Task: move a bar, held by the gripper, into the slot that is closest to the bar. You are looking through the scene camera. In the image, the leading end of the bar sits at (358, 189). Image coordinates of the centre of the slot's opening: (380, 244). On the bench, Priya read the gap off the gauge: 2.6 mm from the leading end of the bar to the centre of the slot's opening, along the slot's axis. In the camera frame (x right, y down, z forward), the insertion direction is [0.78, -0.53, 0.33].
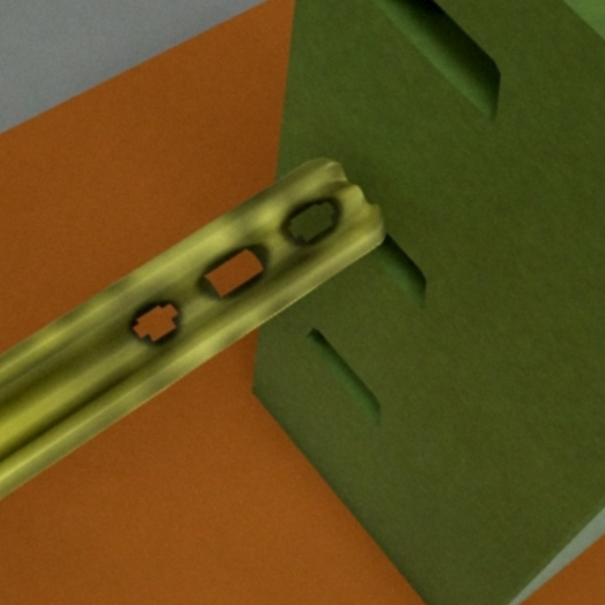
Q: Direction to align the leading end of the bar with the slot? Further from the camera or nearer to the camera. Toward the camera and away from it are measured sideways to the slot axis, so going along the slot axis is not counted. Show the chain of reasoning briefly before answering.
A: Leading end at (358, 189), slot at (380, 244)
Gap along the axis ≈ 2.6 mm
Pushed straight in, it lands at (375, 178)
Its miss has a component of 31.2 px nearer to the camera
Scale that way ≈ 3.76 px/mm
Offset = 31.2 / 3.76 = 8.3 mm
=> Further
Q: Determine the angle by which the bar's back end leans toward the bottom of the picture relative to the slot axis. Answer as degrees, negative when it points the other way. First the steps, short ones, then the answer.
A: Leading end at (358, 189)
30 mm back along its center line: (144, 328)
If it were straight, that would be at (142, 322)
The difference has a component of 5.4 px toward the bottom of the picture
At about 9.4 px/mm, that's 5.4 / 9.4 = 0.6 mm
Its back end leans asin(0.6 / 30) = 1° that way, so its leading end points toward the top of the picture
=> +1
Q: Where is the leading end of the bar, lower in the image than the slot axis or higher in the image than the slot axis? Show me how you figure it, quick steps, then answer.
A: Leading end at (358, 189), slot at (380, 244)
Gap along the axis ≈ 2.6 mm
Pushed straight in, it lands at (375, 178)
Its miss has a component of 58.5 px toward the top of the picture
Scale that way ≈ 8.4 px/mm
Offset = 58.5 / 8.4 = 7.0 mm
=> Higher
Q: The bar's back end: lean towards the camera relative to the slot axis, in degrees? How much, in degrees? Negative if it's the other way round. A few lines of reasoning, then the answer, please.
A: Leading end at (358, 189)
30 mm back along its center line: (144, 328)
If it were straight, that would be at (142, 322)
The difference has a component of 2.4 px further from the camera
At about 2.26 px/mm, that's 2.4 / 2.26 = 1.1 mm
Its back end leans asin(1.1 / 30) = 2° that way, so its leading end points nearer to the camera
=> -2
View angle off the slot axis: 64 degrees
